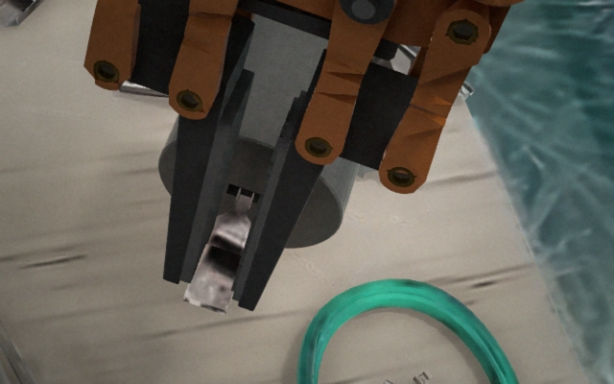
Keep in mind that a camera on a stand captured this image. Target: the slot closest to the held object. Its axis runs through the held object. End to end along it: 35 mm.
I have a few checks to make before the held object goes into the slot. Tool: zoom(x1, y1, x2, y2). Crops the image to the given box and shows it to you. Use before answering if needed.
zoom(90, 130, 320, 360)
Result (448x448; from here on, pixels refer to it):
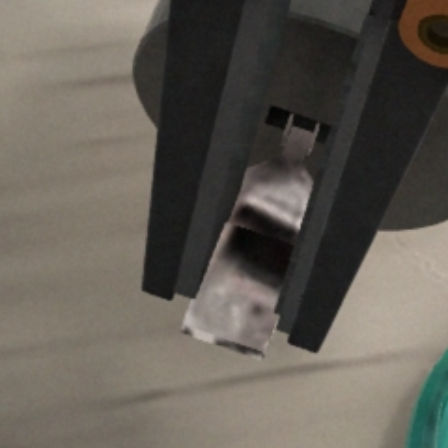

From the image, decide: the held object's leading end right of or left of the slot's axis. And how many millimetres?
left, 0.9 mm

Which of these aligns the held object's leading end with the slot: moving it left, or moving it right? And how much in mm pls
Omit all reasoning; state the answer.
right, 0.9 mm

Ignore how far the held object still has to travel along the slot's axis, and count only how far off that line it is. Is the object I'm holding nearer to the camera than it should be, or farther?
It's nearer than it should be.

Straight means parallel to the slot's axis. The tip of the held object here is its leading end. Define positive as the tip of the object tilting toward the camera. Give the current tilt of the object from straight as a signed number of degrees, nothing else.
7

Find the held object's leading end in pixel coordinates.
(304, 124)

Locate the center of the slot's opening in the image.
(308, 128)

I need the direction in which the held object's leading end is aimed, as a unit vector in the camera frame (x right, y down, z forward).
[0.30, -0.86, 0.42]

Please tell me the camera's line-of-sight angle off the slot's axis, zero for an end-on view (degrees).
59 deg

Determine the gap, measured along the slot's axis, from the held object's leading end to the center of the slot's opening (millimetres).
1.9 mm

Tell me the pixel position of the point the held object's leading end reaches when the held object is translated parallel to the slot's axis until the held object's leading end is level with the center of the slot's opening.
(308, 113)

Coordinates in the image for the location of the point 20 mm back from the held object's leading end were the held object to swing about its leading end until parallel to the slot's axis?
(260, 239)
